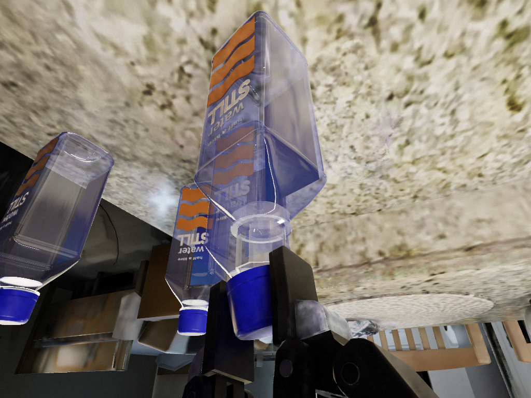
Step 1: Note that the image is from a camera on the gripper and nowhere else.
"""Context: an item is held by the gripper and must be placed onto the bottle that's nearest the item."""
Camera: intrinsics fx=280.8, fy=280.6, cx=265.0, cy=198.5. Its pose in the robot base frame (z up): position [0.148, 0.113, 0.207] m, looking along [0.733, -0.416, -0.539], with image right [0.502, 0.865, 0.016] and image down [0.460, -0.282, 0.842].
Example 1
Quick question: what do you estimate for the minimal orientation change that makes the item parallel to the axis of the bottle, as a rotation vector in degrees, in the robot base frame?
[12, -5, 0]

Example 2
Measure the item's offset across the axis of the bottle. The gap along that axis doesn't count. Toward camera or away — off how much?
5 mm toward the camera.

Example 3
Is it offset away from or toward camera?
Toward

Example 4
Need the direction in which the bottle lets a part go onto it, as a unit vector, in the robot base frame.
[0.00, 0.00, -1.00]

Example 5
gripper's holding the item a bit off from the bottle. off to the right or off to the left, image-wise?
to the left

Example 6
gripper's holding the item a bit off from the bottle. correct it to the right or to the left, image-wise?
to the right

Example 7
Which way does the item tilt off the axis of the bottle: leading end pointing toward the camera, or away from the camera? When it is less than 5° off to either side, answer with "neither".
neither

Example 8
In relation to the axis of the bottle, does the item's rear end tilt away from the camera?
No

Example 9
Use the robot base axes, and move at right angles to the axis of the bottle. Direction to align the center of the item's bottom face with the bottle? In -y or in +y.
-y

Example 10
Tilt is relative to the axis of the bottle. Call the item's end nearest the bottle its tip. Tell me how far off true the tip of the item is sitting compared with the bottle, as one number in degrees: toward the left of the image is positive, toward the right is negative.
12.8°

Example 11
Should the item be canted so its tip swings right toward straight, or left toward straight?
Right

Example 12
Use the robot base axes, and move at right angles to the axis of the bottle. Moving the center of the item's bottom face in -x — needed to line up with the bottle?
No

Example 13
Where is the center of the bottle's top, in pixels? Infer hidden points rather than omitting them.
(261, 270)

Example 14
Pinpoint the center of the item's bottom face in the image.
(260, 278)

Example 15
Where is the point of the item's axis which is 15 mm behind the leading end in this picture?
(268, 312)

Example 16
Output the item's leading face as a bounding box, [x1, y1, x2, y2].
[225, 263, 293, 291]

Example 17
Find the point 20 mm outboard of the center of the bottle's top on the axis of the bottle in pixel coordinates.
(262, 314)

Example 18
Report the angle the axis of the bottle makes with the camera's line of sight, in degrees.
71.6°

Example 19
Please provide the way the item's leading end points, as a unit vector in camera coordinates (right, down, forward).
[-0.24, -0.80, 0.55]

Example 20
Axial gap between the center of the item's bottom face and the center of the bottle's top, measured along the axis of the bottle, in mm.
6 mm

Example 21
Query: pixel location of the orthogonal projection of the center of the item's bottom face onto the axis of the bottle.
(261, 282)

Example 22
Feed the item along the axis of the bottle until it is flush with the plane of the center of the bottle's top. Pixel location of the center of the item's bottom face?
(260, 266)
